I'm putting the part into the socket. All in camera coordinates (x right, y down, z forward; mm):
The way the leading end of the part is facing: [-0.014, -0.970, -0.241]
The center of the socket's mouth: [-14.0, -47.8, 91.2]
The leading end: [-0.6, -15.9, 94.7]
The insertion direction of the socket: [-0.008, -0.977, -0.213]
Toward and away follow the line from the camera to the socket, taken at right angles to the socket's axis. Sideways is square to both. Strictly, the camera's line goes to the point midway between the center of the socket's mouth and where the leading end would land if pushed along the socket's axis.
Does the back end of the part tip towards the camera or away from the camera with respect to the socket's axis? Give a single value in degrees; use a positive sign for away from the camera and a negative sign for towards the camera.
2

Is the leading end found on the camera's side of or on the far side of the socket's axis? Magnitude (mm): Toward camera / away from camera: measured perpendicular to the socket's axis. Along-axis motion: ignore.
4 mm to the camera's side

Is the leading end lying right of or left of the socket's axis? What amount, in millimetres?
13 mm right
